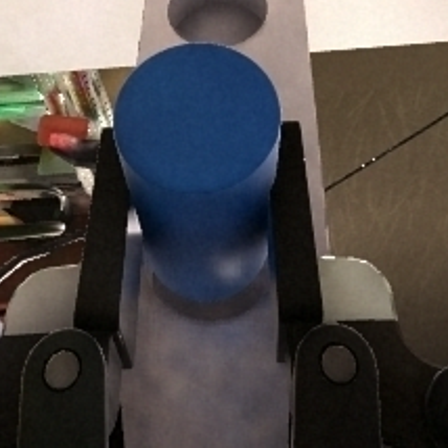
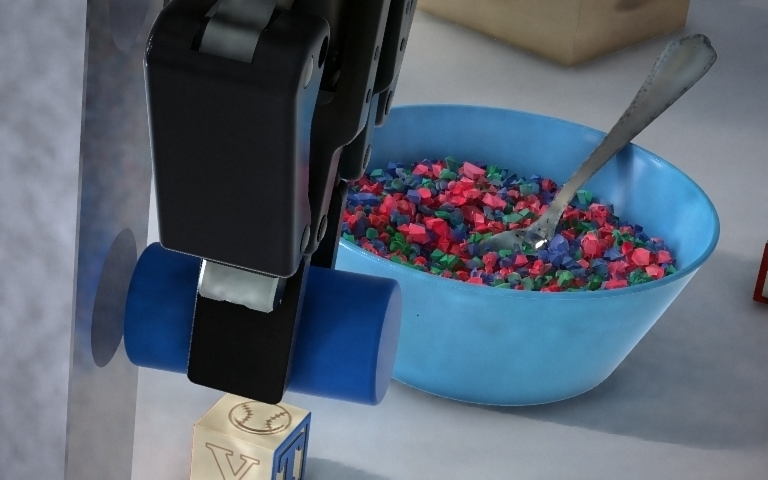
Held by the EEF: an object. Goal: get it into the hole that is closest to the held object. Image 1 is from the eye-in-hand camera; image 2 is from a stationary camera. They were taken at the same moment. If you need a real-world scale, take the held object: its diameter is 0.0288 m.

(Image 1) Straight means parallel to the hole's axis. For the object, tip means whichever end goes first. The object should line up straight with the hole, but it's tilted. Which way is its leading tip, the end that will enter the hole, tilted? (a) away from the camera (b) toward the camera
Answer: a
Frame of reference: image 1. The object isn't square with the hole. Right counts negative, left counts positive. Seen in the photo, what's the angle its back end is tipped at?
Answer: -2°
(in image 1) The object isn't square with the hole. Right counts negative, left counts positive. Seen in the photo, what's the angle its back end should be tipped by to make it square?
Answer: 2°
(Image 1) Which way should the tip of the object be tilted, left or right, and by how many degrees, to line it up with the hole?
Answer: Right, 2 degrees
